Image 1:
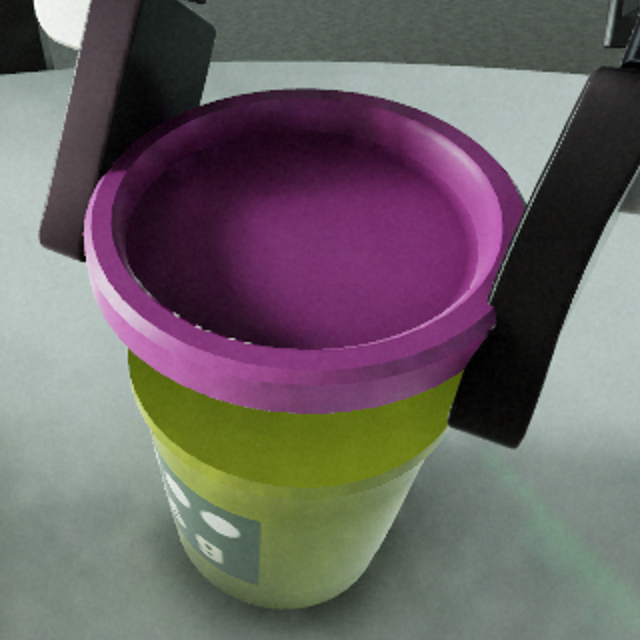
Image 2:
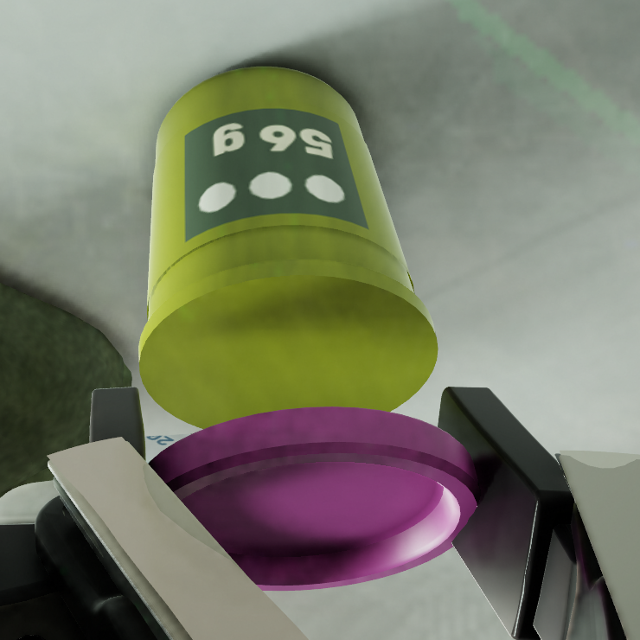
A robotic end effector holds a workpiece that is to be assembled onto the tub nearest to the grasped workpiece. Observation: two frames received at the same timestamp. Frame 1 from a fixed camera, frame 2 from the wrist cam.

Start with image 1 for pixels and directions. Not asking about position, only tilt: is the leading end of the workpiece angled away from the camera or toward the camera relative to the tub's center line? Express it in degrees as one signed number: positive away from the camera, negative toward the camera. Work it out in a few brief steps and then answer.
If it were straight, the workpiece would be seen about 49° from end-on
It's seen about 47° from end-on
Its rear end leans 49 - 47 = 2° toward the camera, so its leading end points away from the camera
Answer: 2
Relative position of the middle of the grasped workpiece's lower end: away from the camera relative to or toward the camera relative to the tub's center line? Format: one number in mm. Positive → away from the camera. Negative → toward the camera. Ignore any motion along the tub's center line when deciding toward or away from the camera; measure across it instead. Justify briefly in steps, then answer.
Image 1: leading end at (293, 243), tub at (290, 341)
Image 2: leading end at (301, 490), tub at (287, 366)
Let g be the gap along the axis, d the offset away from image 1's camera, and s the offset to the right in image 1
s ≈ -0.1 mm
In image 1 it looks 11.8 mm out along the axis: 0.66 g + 0.75 d = 11.8
In image 2 it looks 18.4 mm out along the axis: 0.84 g - 0.53 d - 0.13 s = 18.4
Solving: g = 20.5 mm, d = -2.3 mm
Answer: -2.3
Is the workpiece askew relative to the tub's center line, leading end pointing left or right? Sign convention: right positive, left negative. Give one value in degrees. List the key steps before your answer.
Leading end at (293, 243)
10 mm back along its center line: (296, 177)
If it were straight, that would be at (295, 176)
The difference has a component of 1.5 px right
At about 9.14 px/mm, that's 1.5 / 9.14 = 0.2 mm
Its rear end leans asin(0.2 / 10) = 1° that way, so its leading end points left
Answer: -1
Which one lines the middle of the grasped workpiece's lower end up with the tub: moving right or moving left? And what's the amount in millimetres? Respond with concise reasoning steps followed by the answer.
Leading end at (293, 243), tub at (290, 341)
Gap along the axis ≈ 20.4 mm
Pushed straight on, it lands at (289, 353)
Its miss has a component of 0.6 px left
Scale that way ≈ 7.3 px/mm
Offset = 0.6 / 7.3 = 0.1 mm
Answer: 0.1 mm right
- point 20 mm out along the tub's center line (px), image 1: (294, 233)
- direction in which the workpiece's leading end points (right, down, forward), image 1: [0.12, 0.70, 0.71]
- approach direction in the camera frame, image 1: [0.13, 0.72, 0.68]
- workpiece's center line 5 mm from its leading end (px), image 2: (304, 521)
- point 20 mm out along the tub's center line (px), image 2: (297, 481)
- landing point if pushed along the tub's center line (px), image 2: (290, 373)
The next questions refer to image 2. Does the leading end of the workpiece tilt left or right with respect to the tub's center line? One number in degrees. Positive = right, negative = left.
-1
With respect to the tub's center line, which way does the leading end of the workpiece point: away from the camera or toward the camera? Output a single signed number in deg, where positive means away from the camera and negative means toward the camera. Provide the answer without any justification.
-1
